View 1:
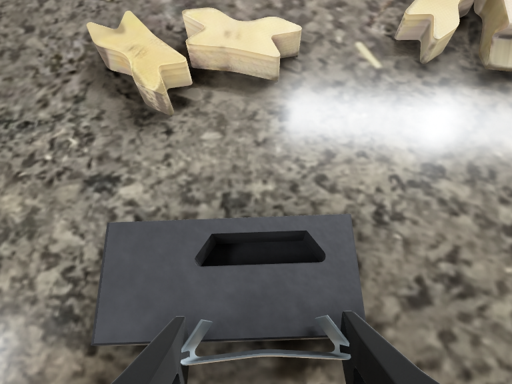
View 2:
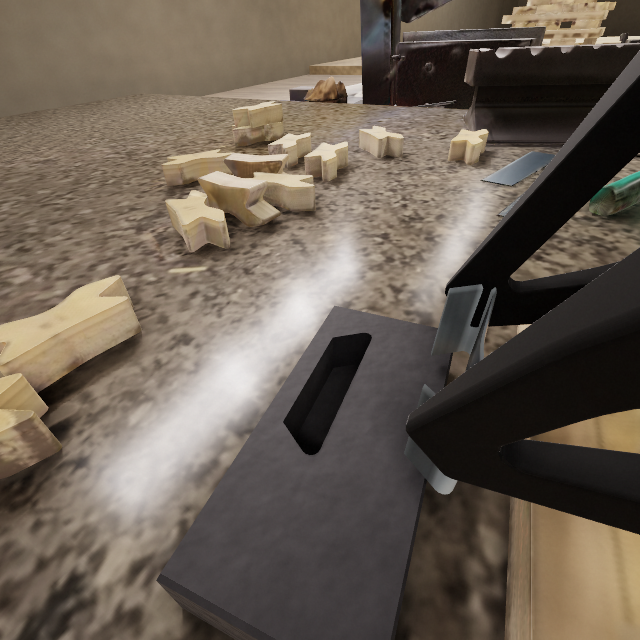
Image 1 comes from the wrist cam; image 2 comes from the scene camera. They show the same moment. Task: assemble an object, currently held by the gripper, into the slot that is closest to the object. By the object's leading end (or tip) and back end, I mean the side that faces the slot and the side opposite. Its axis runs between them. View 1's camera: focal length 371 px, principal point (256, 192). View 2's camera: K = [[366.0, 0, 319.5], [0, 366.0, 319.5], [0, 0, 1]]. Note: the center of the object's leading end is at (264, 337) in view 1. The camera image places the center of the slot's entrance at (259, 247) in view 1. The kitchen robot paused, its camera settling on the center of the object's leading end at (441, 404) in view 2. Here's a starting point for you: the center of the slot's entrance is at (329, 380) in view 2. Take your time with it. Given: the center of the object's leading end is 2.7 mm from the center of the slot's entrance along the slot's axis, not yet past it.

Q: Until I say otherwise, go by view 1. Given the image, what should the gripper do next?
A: Swing the object's back end 3 degrees up in the image, pivoting on its leading end. Shift the object 1.4 mm left and 30.6 mm up in the image. Then slide it straight in.
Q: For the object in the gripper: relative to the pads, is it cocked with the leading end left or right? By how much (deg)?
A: 0 degrees
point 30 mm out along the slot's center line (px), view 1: (258, 221)
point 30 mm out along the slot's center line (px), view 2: (327, 294)
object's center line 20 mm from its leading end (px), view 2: (461, 347)
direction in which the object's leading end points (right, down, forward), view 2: [-0.01, 0.77, 0.64]
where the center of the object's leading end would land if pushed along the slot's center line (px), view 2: (439, 410)
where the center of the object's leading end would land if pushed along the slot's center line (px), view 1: (264, 338)
